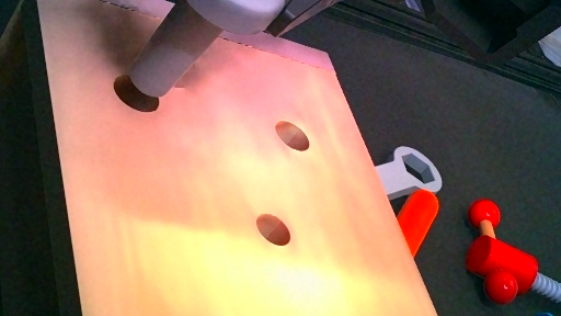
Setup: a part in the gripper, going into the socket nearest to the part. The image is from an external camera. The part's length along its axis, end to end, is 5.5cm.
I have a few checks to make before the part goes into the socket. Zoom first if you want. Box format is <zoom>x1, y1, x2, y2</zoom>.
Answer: <zoom>70, 0, 260, 190</zoom>
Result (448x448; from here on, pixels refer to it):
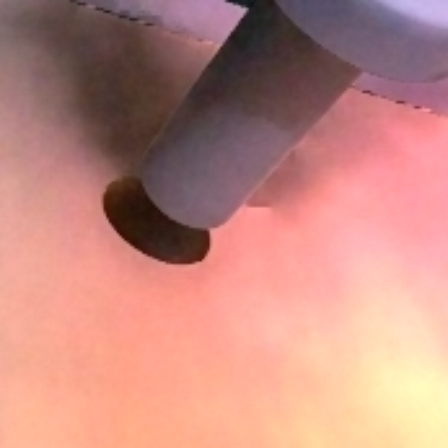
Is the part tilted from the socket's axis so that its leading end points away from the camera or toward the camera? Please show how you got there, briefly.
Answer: If it were straight, the part would be seen about 56° from end-on
It's seen about 47° from end-on
Its top leans 56 - 47 = 9° toward the camera, so its leading end points away from the camera
Answer: away
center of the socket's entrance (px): [157, 220]
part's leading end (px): [186, 186]
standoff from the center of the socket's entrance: 7.2 mm
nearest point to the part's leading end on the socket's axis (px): [181, 183]
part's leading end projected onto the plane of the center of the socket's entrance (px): [162, 223]
